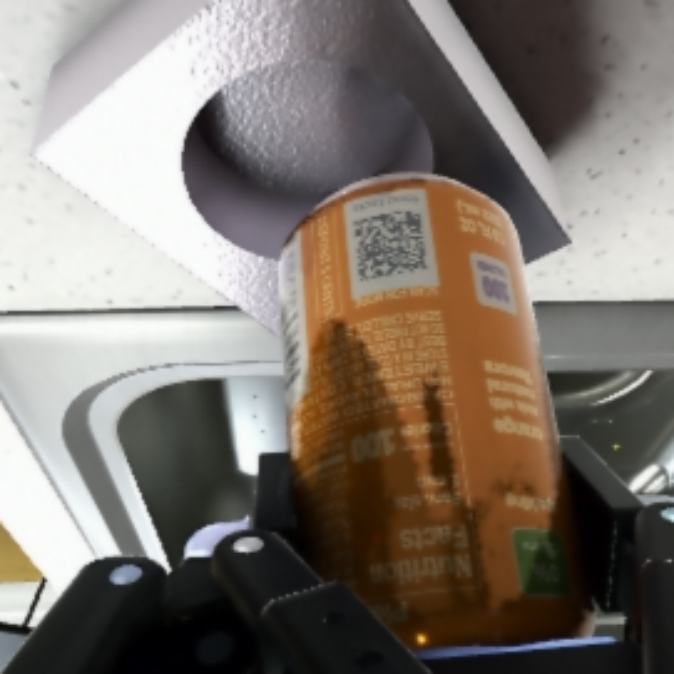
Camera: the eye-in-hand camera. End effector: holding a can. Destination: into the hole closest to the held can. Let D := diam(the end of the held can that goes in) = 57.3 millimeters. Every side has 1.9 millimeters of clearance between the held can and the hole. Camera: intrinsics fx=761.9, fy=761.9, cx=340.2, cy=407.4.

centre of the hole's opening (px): [308, 175]
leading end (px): [394, 235]
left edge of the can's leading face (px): [298, 245]
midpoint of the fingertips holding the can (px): [414, 477]
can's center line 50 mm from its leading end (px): [418, 424]
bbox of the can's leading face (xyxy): [298, 169, 491, 288]
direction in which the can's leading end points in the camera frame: [-0.07, -0.91, 0.40]
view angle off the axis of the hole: 40.3°
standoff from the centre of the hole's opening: 13.2 mm
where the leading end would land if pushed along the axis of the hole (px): [389, 198]

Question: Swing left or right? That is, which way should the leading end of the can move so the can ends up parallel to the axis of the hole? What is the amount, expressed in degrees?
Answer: right, 0.9°

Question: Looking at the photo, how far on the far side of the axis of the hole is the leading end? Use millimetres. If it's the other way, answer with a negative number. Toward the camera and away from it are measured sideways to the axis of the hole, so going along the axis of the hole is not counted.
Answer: 9.4

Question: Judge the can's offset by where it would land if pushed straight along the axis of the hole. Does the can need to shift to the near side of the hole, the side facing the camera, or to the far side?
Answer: near

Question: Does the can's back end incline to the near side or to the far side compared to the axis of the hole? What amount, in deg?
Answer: far side, 9.4°

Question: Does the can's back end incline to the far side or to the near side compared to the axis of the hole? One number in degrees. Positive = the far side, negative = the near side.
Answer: 9.4
